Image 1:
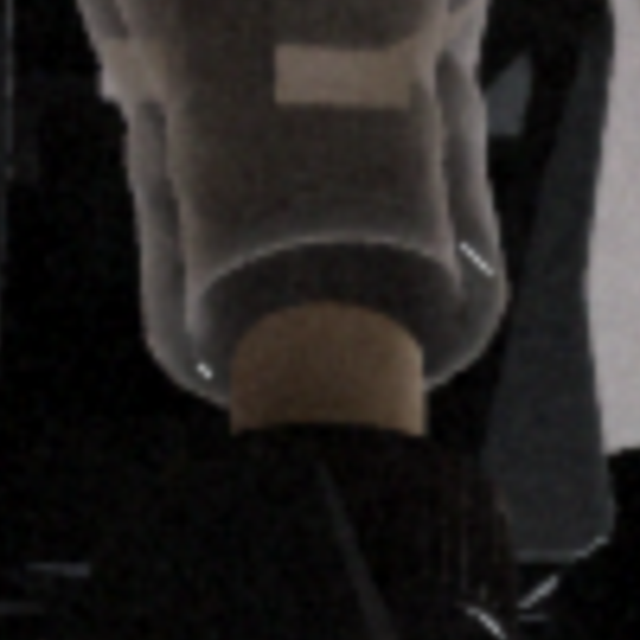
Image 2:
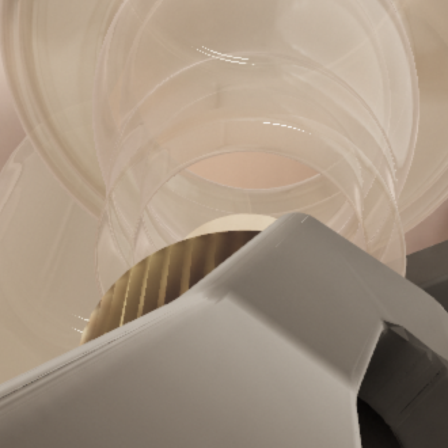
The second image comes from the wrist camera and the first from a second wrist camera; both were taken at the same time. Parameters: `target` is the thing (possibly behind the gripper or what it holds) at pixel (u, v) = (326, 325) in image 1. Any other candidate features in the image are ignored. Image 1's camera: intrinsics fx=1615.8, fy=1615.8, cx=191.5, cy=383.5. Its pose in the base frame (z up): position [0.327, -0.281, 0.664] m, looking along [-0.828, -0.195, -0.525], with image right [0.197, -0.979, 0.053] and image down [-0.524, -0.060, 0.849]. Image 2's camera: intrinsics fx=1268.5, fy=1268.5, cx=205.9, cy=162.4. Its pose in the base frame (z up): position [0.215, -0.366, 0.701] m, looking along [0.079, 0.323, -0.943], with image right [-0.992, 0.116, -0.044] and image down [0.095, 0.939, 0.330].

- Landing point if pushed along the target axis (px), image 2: (247, 268)
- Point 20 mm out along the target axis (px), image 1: (351, 543)
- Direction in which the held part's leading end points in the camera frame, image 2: [0.04, -0.44, 0.90]
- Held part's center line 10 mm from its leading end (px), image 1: (326, 459)
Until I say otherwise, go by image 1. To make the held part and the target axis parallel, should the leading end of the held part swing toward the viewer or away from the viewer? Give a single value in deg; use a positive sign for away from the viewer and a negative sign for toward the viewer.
-2.4
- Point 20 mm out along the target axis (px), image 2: (245, 367)
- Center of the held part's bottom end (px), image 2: (247, 281)
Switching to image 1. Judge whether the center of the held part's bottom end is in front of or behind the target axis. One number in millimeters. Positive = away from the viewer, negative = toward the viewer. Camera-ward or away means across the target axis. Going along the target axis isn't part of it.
-0.1
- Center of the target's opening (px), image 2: (248, 266)
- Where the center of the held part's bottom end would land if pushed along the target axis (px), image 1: (324, 324)
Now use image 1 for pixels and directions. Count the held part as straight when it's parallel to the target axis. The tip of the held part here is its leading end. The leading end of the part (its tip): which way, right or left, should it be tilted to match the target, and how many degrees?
Left, 6.1°
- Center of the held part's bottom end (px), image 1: (327, 353)
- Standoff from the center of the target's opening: 2.9 mm
